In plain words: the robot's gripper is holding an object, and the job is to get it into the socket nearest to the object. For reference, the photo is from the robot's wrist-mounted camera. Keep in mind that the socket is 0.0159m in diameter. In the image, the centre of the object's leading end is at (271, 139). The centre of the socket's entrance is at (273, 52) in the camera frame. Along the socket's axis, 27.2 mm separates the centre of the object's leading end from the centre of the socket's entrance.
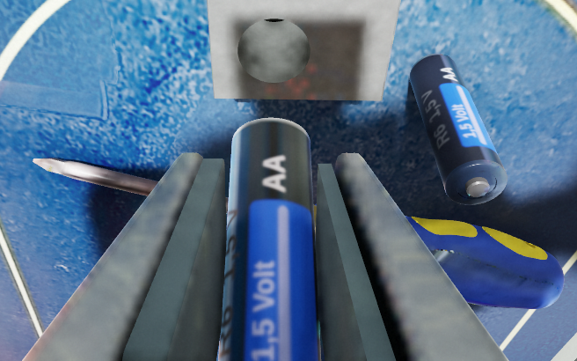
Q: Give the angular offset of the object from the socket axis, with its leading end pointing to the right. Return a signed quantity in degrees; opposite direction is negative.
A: 0
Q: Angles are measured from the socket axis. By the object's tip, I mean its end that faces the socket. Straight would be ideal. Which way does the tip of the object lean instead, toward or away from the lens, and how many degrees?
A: Toward the lens, 13°
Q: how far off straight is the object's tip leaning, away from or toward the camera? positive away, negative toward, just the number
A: -13°
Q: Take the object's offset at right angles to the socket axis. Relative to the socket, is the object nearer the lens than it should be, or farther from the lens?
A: Farther
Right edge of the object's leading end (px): (309, 140)
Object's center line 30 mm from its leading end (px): (270, 303)
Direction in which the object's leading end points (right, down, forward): [0.01, -0.81, 0.59]
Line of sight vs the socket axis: 30°
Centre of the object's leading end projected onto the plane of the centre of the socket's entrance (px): (272, 61)
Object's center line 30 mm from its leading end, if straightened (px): (269, 280)
